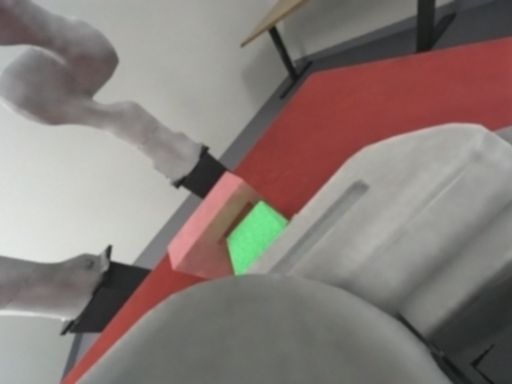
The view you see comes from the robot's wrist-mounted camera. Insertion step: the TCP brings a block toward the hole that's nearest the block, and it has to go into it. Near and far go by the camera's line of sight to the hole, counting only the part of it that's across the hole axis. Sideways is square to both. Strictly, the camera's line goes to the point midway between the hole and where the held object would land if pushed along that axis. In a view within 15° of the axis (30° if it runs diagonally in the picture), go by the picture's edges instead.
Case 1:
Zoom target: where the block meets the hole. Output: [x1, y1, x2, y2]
[200, 150, 310, 260]
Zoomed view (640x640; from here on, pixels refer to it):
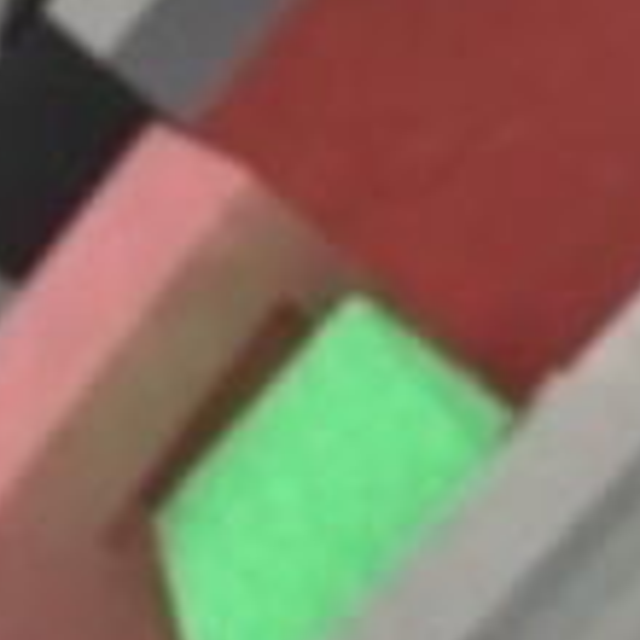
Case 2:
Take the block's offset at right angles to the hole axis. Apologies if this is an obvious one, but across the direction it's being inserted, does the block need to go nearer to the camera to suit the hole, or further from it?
nearer
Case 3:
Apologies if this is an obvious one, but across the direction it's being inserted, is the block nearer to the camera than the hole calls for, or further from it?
further
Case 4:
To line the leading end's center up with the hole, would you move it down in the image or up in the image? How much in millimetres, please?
Down, 8.7 mm
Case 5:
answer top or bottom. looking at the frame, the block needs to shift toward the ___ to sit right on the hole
bottom
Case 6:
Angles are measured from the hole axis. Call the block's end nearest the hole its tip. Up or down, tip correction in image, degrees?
Down 13°
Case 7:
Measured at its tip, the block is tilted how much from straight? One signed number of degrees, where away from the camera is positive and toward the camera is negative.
+9°
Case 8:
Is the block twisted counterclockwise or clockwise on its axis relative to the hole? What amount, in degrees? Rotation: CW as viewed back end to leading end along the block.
Counterclockwise, 2°
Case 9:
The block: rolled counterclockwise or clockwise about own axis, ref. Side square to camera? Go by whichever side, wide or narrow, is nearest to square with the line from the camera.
Counterclockwise
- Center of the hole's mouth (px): x=287, y=471
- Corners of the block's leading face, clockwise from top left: x=353, y=290, x=535, y=433, x=355, y=626, x=151, y=516
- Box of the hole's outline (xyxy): [94, 287, 443, 628]
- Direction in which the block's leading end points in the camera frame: [-0.31, -0.38, 0.87]
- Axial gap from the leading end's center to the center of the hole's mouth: 10.8 mm
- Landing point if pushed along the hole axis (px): x=324, y=446
